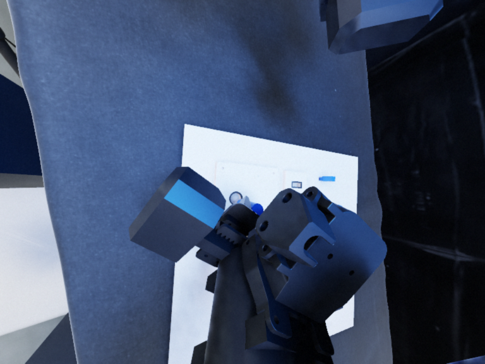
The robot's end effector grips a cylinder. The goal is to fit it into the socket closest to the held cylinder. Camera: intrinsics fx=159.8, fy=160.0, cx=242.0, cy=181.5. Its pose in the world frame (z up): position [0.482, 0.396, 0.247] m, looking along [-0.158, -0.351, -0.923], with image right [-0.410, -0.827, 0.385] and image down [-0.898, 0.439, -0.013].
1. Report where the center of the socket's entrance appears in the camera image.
(235, 198)
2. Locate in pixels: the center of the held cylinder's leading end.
(241, 204)
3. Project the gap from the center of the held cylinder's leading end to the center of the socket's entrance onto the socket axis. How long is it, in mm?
Hard to tell from this far: roughly 14 to 40 mm. A closer look would settle it.
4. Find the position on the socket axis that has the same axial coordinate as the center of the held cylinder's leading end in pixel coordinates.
(240, 199)
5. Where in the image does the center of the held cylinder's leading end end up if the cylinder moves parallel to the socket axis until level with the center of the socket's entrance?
(236, 203)
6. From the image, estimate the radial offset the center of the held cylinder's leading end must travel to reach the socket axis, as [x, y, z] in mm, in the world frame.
[6.7, -2.2, 0.0]
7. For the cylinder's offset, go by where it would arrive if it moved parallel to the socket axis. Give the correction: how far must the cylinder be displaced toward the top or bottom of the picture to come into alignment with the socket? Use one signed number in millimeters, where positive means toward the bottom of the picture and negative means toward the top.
-6 mm
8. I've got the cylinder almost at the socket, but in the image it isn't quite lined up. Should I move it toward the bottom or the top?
top
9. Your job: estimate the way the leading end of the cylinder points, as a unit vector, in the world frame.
[0.01, -0.02, -1.00]
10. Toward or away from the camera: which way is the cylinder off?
Away from the camera
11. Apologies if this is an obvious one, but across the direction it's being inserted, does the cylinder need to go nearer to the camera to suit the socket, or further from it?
nearer
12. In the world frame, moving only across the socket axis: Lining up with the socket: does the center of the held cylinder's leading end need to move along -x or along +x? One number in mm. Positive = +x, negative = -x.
7
